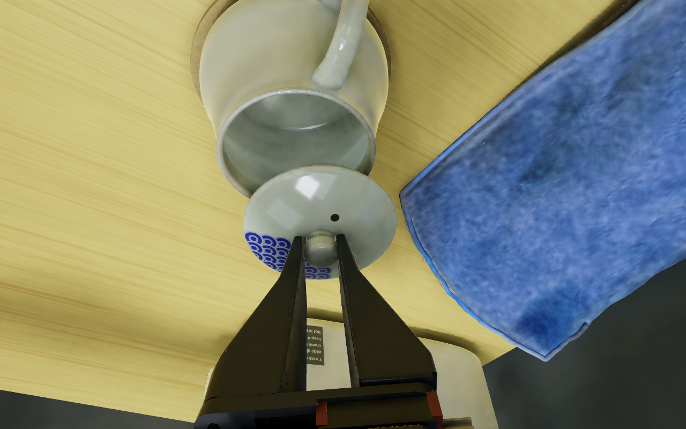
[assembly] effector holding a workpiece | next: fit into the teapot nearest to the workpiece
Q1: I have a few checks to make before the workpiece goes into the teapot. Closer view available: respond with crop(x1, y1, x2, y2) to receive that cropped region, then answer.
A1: crop(170, 20, 450, 300)
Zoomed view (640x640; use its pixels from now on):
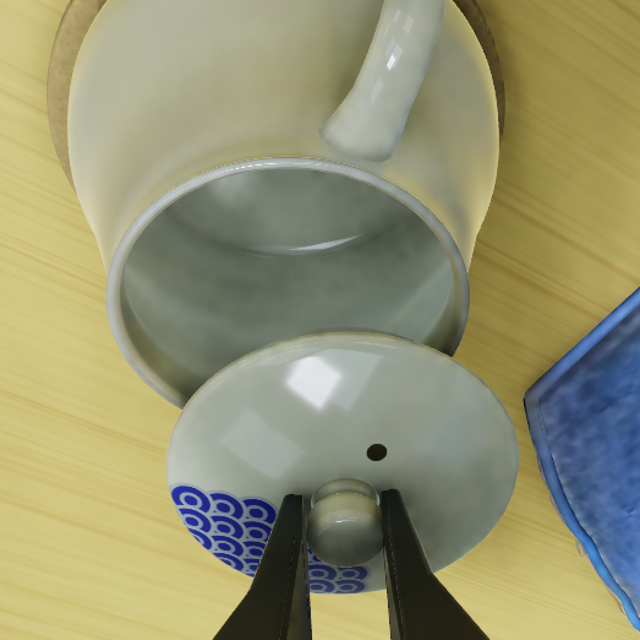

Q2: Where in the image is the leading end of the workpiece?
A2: (342, 435)

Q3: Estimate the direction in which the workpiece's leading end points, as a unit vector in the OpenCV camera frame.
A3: [-0.06, -0.66, 0.75]

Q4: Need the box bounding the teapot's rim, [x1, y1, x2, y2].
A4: [118, 172, 459, 429]

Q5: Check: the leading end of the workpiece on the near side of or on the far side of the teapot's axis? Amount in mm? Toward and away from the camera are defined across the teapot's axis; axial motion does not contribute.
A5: far side, 27.2 mm

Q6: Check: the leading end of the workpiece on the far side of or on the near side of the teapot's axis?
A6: far side

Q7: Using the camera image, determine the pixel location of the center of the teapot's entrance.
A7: (290, 313)

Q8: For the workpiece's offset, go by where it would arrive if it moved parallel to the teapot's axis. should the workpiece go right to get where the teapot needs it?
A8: no

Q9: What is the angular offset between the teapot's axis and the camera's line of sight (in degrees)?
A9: 41°

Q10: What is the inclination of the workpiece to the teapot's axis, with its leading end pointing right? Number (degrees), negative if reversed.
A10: 1

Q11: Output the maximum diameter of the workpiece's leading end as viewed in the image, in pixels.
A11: 275 px

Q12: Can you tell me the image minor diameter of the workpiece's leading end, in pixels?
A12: 207 px

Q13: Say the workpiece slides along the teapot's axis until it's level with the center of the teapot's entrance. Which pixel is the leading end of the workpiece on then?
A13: (341, 421)

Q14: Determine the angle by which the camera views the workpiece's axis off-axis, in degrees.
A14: 41°

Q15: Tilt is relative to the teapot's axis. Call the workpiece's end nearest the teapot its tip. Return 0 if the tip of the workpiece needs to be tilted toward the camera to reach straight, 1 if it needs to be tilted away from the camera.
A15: 0

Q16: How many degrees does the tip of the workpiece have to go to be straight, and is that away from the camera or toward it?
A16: 6°, toward the camera

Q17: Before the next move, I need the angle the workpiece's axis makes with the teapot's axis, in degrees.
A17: 6°
